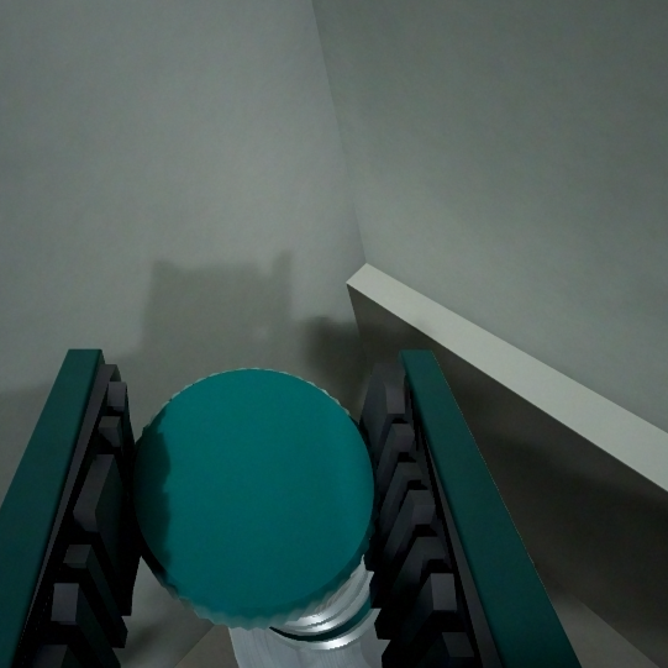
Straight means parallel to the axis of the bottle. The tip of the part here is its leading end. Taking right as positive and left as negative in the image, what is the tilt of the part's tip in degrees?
-19°
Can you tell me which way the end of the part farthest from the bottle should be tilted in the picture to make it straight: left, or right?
Left
